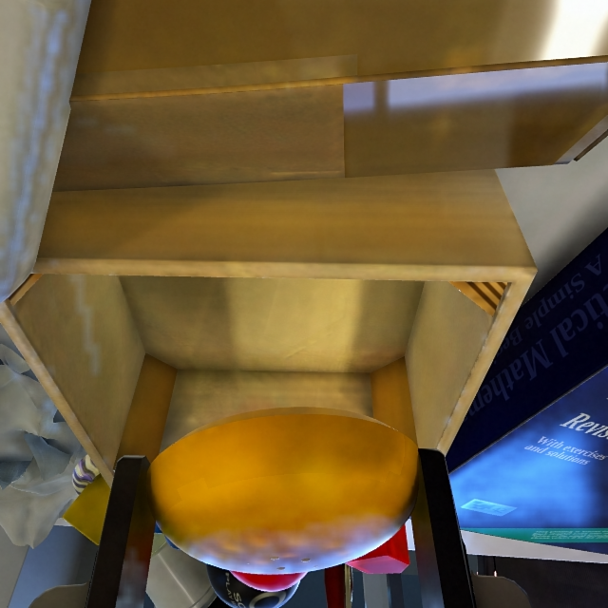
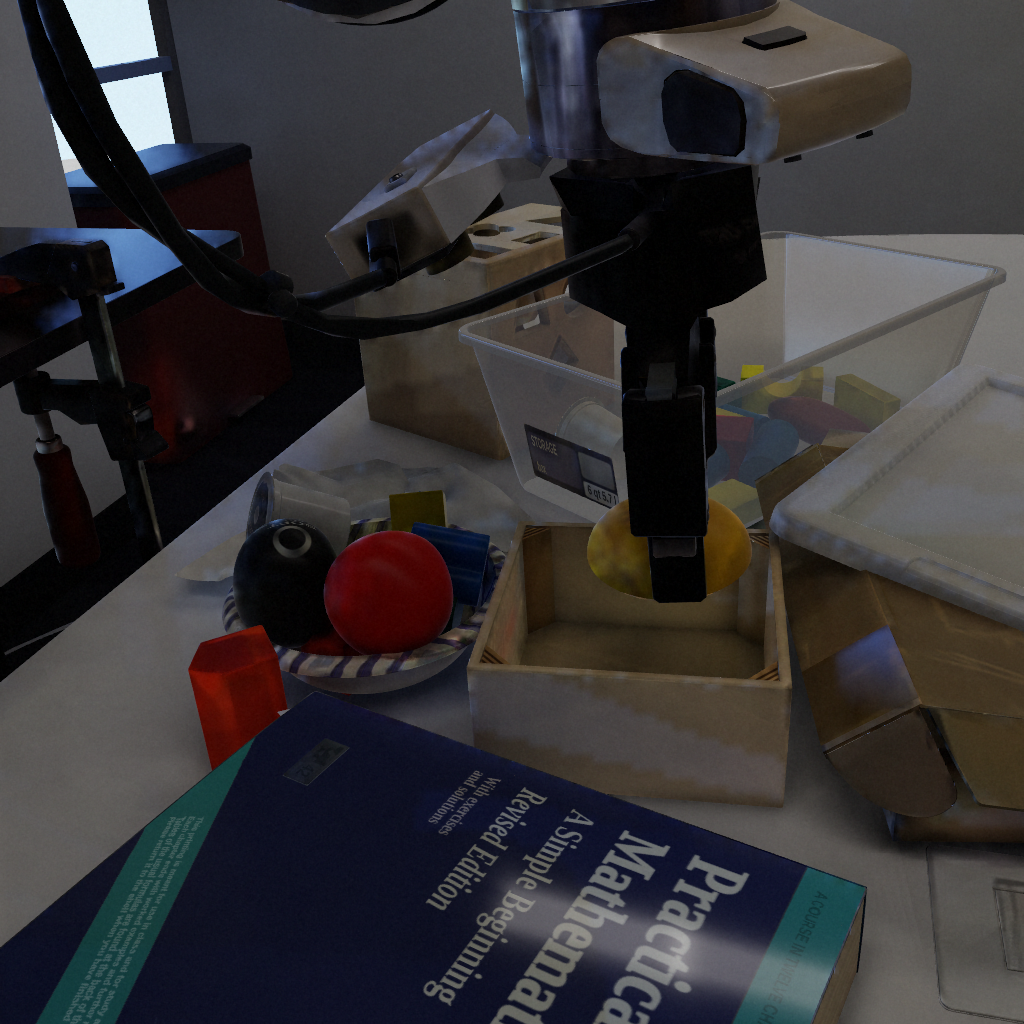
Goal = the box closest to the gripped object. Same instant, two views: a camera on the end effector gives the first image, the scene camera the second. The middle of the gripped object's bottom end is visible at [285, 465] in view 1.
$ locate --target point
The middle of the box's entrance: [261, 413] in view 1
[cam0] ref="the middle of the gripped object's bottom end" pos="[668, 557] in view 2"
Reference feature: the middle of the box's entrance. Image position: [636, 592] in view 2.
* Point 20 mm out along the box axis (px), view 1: [256, 473]
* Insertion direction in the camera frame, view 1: [0.02, -0.74, 0.67]
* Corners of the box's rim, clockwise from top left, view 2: [525, 525], [769, 532], [779, 680], [477, 664]
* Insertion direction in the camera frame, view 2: [0.06, 0.89, 0.46]
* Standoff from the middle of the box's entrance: 24.4 mm
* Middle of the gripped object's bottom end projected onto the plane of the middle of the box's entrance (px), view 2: [668, 605]
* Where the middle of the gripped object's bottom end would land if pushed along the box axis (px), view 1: [289, 388]

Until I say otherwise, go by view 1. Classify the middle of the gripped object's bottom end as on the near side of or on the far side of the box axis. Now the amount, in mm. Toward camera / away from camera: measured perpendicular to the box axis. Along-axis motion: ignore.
15.5 mm to the near side

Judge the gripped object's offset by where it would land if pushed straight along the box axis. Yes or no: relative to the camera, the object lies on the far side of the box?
No

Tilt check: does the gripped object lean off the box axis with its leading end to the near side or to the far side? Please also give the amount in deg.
1° to the near side

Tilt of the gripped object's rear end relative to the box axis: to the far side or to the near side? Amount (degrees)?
1° to the far side

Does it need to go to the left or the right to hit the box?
left

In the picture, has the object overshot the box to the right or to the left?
It has overshot to the right.

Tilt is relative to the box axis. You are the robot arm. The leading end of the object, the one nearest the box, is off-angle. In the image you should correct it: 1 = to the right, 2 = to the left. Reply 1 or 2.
1

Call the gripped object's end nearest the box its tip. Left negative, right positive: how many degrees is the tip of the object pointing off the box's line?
-5°

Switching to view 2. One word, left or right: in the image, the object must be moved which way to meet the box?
left

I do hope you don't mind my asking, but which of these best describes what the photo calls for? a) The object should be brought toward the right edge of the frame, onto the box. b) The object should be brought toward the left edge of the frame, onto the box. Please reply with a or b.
b
